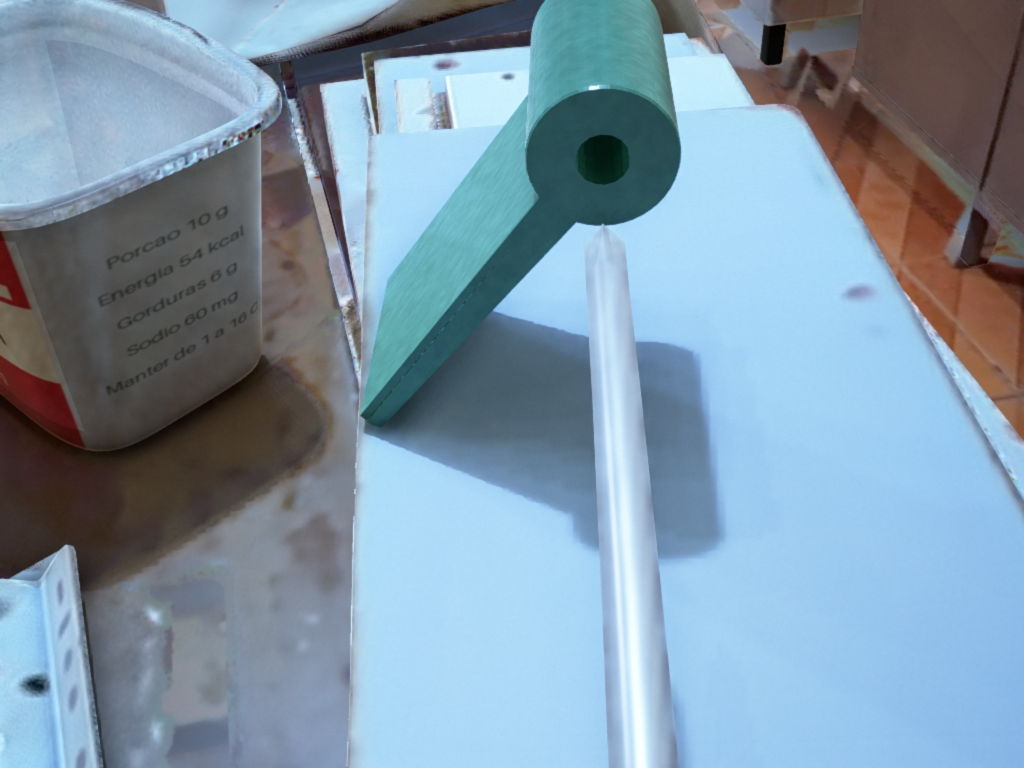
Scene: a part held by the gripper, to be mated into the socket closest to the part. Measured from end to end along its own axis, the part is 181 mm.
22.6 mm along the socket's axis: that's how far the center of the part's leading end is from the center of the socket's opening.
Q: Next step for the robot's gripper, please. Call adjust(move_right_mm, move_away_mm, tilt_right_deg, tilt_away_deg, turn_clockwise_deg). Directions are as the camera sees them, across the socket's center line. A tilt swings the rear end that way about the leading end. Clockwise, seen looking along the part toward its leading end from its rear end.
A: adjust(0.4, 3.2, -1, 2, 0)
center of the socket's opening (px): (602, 160)
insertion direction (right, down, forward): [0.03, -0.63, 0.77]
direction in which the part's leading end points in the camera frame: [0.03, -0.60, 0.80]
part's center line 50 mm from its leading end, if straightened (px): (617, 520)
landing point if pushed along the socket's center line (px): (598, 139)
